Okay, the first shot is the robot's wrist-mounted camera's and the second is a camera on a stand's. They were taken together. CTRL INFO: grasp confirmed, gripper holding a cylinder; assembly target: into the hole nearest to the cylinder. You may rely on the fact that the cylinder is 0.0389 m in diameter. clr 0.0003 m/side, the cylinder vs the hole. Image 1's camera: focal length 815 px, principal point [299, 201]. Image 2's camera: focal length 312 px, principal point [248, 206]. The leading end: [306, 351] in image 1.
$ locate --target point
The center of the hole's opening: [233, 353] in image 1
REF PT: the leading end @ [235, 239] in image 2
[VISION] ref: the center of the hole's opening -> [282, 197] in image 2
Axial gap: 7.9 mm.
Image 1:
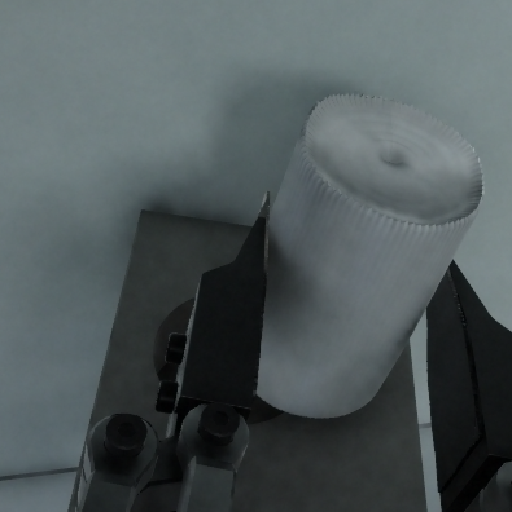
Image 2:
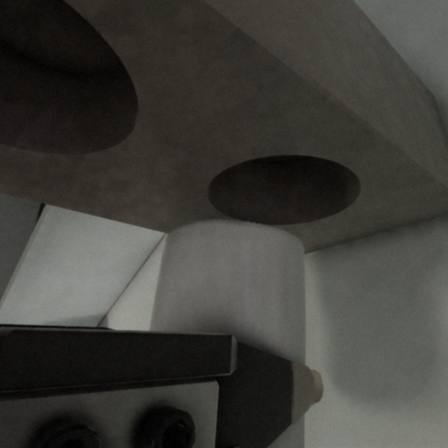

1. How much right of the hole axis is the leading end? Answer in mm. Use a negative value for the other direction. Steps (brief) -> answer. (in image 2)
Leading end at [235, 239], hole at [282, 197]
Gap along the axis ≈ 7.9 mm
Pushed straight in, it lands at [236, 214]
Its miss has a component of 46.7 px left
Scale that way ≈ 3.62 px/mm
Offset = 46.7 / 3.62 = 12.9 mm
Answer: -12.9
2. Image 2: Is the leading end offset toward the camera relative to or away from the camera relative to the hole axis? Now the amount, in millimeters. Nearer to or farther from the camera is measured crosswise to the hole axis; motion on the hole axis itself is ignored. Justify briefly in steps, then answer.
Image 2: leading end at [235, 239], hole at [282, 197]
Image 1: leading end at [306, 351], hole at [233, 353]
Let g be the gap along the axis, d the offset away from image 2's camera, and s the offset to the right in image 2
s ≈ -12.9 mm
In image 2 it looks 11.1 mm out along the axis: 0.9 g + 0.44 d + 0.04 s = 11.1
In image 1 it looks 16.5 mm across the axis (right is positive): 0.66 d - 0.75 s = 16.5
Solving: g = 7.9 mm, d = 10.3 mm
Answer: 10.3 mm away
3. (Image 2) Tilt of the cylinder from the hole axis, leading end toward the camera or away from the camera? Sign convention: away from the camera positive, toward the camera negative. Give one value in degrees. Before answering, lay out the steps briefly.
Leading end at [235, 239]
20 mm back along its center line: [230, 314]
If it were straight, that would be at [234, 314]
The difference has a component of 0.4 px away from the camera
At about 0.52 px/mm, that's 0.4 / 0.52 = 0.8 mm
Its back end leans asin(0.8 / 20) = 2° that way, so its leading end points toward the camera
Answer: -2
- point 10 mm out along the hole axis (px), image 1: [239, 327]
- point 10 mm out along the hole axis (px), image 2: [284, 233]
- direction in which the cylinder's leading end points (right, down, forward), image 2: [0.06, -0.92, 0.38]
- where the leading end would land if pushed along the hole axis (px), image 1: [299, 371]
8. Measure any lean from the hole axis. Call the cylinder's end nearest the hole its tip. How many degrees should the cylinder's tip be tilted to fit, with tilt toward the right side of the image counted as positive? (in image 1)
4°
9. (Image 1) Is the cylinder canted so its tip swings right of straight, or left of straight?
Left
